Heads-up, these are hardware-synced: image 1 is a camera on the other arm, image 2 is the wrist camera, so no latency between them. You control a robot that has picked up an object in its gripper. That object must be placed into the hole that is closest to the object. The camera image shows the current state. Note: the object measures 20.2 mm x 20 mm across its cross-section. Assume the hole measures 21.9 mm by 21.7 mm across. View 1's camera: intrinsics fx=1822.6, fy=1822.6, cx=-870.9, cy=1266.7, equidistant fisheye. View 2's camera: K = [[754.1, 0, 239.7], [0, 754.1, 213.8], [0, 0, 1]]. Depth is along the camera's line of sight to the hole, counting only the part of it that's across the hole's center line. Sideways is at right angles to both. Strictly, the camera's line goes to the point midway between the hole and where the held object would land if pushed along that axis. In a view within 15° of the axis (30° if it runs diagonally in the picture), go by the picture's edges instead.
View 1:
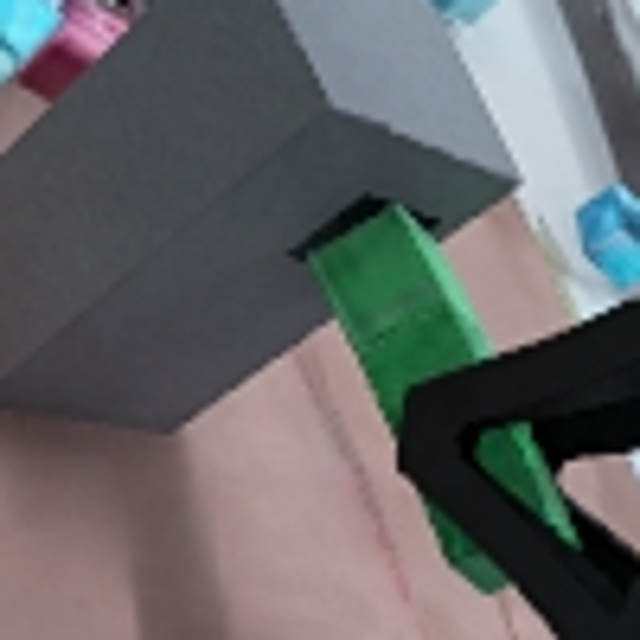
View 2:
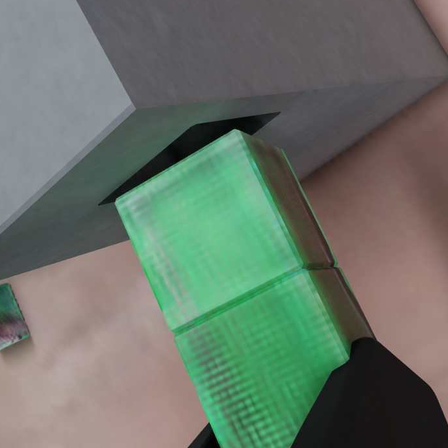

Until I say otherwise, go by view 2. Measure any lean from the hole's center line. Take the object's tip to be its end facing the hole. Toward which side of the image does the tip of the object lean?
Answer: Right
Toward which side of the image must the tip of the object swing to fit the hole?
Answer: Left
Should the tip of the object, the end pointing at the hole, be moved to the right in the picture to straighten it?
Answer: No
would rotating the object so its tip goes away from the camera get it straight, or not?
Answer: no
